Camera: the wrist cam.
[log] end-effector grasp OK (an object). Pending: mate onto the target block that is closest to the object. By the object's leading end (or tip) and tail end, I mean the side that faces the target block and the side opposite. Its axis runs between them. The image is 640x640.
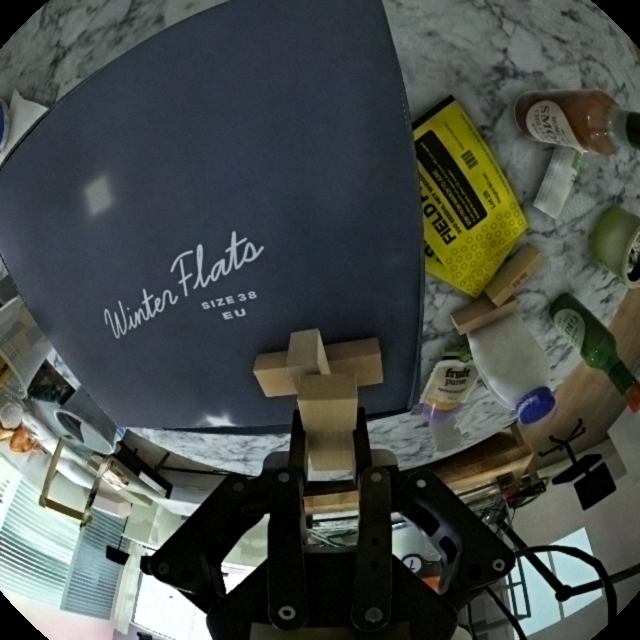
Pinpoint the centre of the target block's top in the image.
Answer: [319, 413]
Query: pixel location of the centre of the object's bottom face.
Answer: [330, 419]
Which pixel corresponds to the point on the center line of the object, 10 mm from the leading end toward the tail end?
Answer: [330, 435]
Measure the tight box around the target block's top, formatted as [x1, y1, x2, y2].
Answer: [288, 364, 342, 446]
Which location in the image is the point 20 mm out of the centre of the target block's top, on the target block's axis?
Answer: [318, 445]
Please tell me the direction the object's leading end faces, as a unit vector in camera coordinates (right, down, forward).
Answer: [0.01, -0.60, 0.80]
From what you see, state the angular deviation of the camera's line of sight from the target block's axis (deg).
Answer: 54
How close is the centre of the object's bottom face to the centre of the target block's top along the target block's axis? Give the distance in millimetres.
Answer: 1.1 mm
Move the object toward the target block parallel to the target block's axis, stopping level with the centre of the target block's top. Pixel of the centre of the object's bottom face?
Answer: [330, 418]
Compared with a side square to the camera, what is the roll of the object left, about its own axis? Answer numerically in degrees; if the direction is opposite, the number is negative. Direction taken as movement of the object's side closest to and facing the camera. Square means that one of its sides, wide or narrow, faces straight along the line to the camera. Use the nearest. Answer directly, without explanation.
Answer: +2
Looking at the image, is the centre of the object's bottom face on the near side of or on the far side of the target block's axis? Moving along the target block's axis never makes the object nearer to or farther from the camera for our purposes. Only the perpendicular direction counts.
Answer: far side
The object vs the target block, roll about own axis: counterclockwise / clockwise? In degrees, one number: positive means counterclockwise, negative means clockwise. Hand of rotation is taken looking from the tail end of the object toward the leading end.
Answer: -8
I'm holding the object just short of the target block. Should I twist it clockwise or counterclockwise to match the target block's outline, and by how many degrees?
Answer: Counterclockwise, 8 degrees.
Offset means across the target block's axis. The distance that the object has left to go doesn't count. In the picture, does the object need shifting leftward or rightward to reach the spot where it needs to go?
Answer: It needs shifting leftward.
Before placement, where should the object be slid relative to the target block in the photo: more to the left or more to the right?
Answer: It should be slid more to the left.
